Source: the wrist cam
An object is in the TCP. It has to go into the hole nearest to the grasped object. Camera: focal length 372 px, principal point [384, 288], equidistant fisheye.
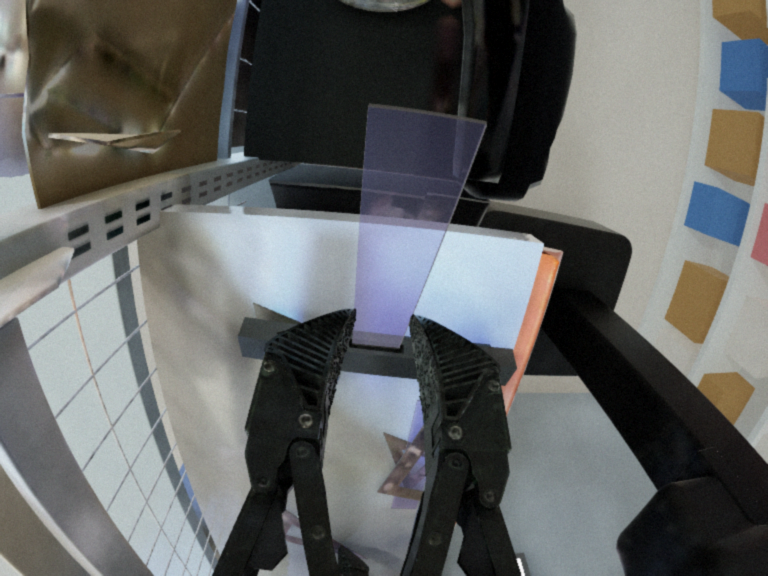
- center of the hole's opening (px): [376, 346]
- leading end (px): [375, 345]
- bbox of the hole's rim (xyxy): [348, 338, 403, 353]
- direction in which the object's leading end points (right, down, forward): [-0.10, 0.47, 0.88]
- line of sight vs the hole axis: 39 degrees
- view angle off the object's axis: 20 degrees
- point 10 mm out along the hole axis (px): [378, 335]
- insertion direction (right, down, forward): [-0.14, 0.73, 0.67]
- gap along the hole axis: 2 mm
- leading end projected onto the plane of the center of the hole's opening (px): [375, 348]
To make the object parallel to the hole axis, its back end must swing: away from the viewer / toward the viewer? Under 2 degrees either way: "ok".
away
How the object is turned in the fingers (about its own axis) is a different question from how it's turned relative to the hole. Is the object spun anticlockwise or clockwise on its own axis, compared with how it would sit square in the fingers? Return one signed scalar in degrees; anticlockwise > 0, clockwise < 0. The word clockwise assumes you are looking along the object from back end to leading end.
0
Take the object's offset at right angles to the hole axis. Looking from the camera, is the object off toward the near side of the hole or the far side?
Near side
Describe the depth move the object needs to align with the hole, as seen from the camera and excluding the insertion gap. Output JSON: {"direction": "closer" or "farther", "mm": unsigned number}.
{"direction": "farther", "mm": 2}
